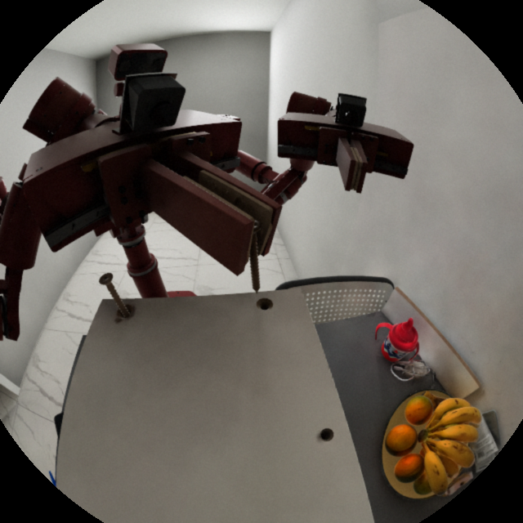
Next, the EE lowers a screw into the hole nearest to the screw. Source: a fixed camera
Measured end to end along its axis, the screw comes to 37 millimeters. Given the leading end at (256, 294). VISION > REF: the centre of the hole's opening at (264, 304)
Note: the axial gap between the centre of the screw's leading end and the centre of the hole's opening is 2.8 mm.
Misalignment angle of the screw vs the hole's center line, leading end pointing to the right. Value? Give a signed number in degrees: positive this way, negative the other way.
3
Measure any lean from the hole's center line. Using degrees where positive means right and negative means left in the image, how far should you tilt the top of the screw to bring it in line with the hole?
3°
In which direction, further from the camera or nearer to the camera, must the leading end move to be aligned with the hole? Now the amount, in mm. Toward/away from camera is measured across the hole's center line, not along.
3.7 mm nearer
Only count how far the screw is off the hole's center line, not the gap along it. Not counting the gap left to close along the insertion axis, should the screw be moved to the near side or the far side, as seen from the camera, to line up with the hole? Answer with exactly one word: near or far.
near
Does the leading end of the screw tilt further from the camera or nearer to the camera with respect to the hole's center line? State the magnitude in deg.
4° further
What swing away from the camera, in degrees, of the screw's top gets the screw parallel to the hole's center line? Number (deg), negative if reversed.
4
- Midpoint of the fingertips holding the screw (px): (257, 240)
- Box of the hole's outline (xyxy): [257, 299, 271, 309]
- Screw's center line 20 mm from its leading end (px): (254, 261)
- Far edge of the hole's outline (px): (264, 298)
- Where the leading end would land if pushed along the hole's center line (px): (256, 298)
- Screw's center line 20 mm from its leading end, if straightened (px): (257, 259)
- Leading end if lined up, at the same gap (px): (264, 300)
